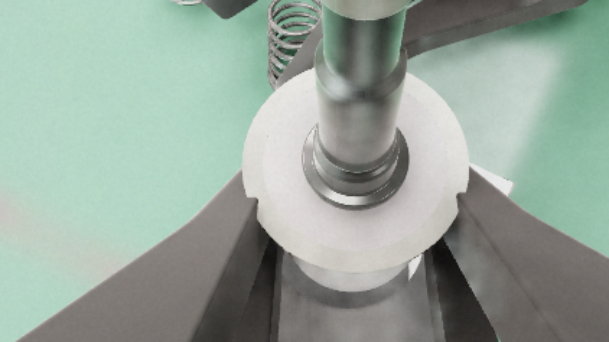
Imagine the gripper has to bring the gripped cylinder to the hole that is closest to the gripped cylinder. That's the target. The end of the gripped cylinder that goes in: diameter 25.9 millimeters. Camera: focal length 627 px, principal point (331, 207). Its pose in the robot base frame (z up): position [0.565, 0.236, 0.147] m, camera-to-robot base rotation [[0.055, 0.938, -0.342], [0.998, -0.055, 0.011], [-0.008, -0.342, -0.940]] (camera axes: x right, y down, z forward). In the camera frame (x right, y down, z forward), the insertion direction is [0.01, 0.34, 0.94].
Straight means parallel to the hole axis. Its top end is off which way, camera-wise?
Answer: Toward the camera.

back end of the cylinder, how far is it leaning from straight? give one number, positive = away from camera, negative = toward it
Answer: -2.5°

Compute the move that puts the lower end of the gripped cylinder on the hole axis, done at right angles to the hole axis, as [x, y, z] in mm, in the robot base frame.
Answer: [0.1, -0.7, 0.0]

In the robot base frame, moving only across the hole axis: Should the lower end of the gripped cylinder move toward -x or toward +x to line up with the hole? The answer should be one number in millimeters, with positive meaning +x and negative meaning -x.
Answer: +0.1

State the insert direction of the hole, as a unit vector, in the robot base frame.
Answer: [0.00, 0.00, -1.00]

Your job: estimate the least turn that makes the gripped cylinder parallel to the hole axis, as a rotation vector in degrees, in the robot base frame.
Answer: [0, -2, 0]
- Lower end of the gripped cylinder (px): (351, 226)
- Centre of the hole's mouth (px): (347, 232)
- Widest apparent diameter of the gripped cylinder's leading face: 132 px
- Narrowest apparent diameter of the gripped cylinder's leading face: 127 px
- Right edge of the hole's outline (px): (424, 236)
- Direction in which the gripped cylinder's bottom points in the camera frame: [0.01, 0.30, 0.95]
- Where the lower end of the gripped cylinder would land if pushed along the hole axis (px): (351, 231)
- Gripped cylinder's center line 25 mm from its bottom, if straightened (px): (355, 173)
